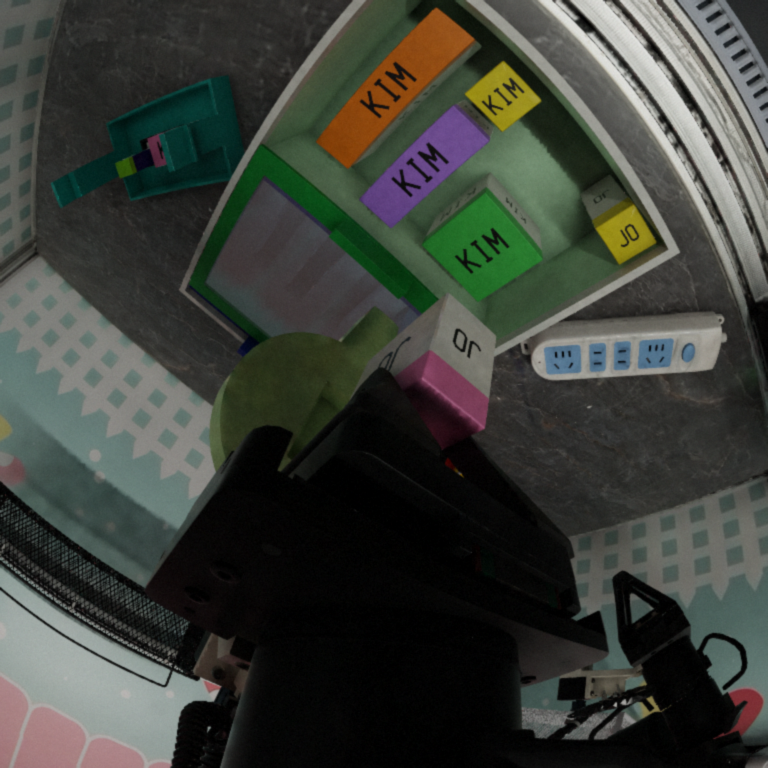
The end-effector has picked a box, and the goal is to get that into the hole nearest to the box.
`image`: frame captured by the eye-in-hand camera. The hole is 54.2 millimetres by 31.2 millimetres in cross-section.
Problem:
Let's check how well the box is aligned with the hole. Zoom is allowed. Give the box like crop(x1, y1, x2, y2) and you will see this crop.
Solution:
crop(200, 260, 550, 610)
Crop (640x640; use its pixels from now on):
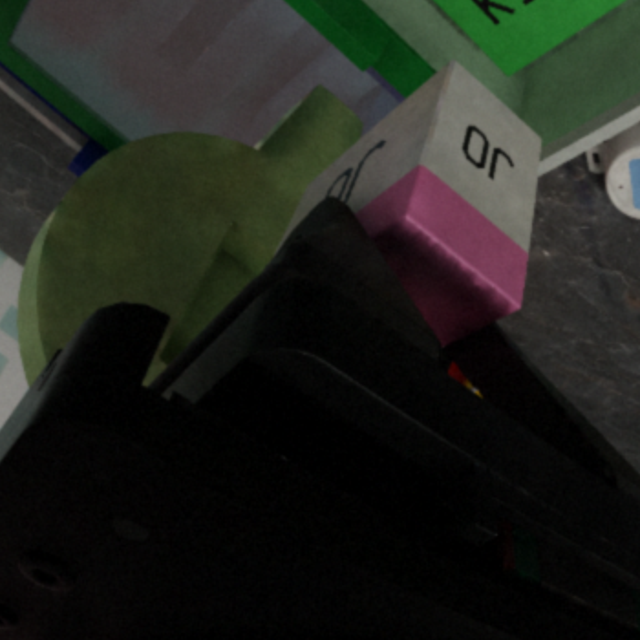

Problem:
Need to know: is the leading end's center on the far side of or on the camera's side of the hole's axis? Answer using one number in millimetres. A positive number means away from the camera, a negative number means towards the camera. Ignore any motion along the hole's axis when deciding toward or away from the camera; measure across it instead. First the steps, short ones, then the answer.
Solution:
Leading end at (320, 285), hole at (238, 315)
Gap along the axis ≈ 37.1 mm
Pushed straight in, it lands at (244, 325)
Its miss has a component of 0.4 px away from the camera
Scale that way ≈ 2.69 px/mm
Offset = 0.4 / 2.69 = 0.1 mm
=> 0.1

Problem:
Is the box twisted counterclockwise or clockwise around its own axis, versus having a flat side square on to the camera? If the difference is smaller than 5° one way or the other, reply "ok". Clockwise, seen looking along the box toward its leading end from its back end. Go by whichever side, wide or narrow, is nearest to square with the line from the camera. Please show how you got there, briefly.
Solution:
Across its leading end, its midline runs from (274, 251) to (364, 316)
Square to the camera, that would run from (288, 237) to (353, 332)
So it's rolled about 26° counterclockwise
=> Counterclockwise
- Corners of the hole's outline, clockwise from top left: (233, 220), (306, 278), (246, 419), (158, 358)
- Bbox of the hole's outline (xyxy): [158, 220, 306, 419]
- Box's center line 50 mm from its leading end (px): (453, 193)
